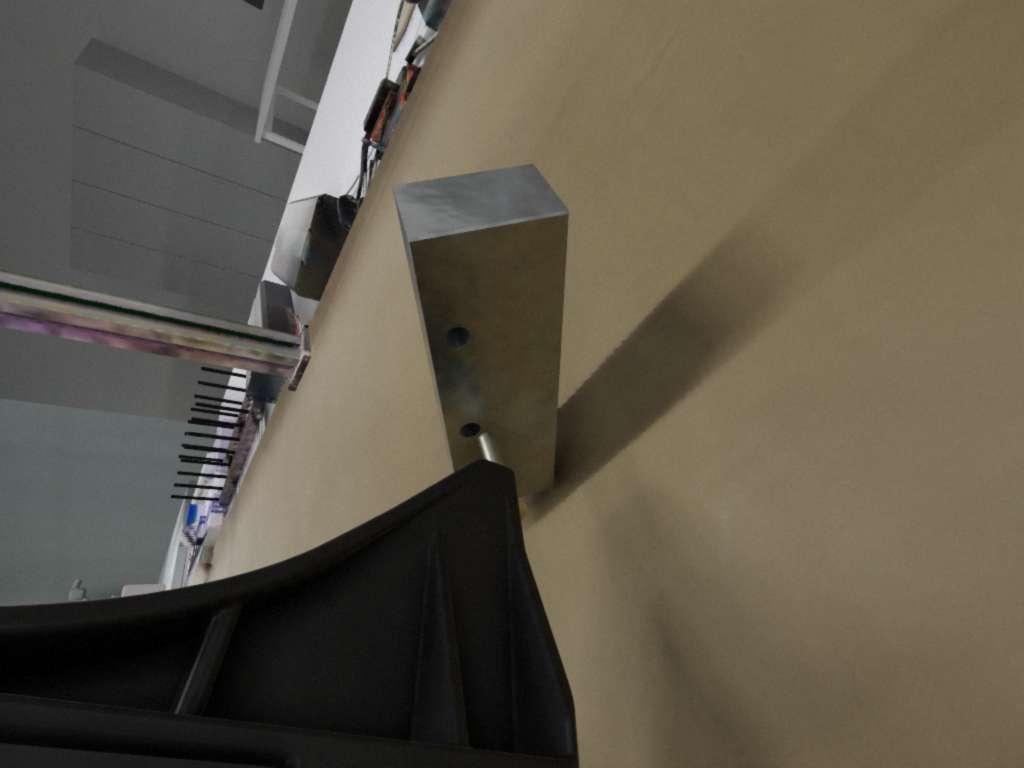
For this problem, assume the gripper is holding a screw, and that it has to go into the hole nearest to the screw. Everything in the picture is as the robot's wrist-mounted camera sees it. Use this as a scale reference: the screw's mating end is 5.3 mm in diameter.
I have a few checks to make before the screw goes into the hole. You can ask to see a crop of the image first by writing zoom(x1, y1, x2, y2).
zoom(430, 390, 530, 490)
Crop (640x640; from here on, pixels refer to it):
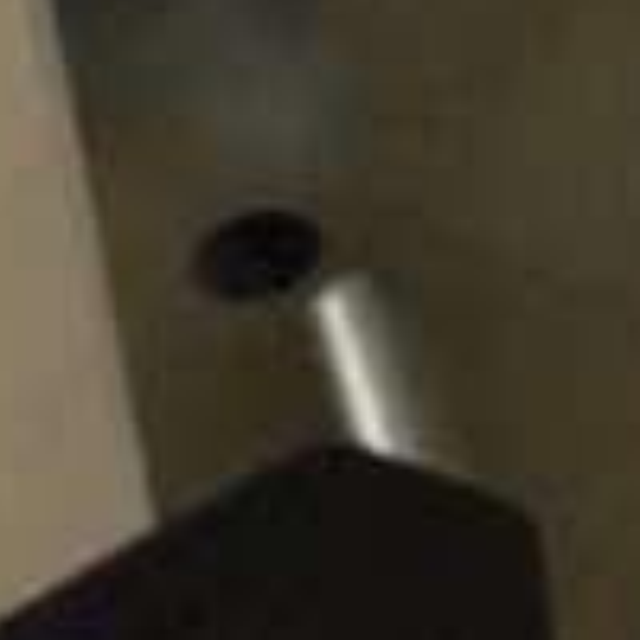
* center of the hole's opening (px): [256, 257]
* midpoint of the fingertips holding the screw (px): [372, 518]
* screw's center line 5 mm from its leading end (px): [381, 379]
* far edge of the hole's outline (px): [269, 296]
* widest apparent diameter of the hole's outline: 137 px
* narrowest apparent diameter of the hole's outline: 84 px
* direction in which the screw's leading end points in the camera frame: [-0.32, -0.79, 0.52]
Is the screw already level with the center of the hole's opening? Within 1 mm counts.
no
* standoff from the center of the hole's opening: 4.5 mm
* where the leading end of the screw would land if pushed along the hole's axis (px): [329, 225]
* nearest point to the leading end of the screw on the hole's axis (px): [277, 325]
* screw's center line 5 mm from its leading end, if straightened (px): [377, 371]
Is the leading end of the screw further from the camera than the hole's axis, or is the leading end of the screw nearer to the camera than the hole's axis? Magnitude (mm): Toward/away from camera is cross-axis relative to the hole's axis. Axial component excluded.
0.6 mm nearer
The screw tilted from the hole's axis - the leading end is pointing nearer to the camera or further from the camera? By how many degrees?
10° nearer
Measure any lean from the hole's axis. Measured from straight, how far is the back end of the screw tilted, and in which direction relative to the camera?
10°, away from the camera
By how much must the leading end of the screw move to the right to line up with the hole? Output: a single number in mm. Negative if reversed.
-4.0
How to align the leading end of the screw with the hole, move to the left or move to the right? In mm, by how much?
4.0 mm left
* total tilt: 10°
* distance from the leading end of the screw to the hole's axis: 4.0 mm
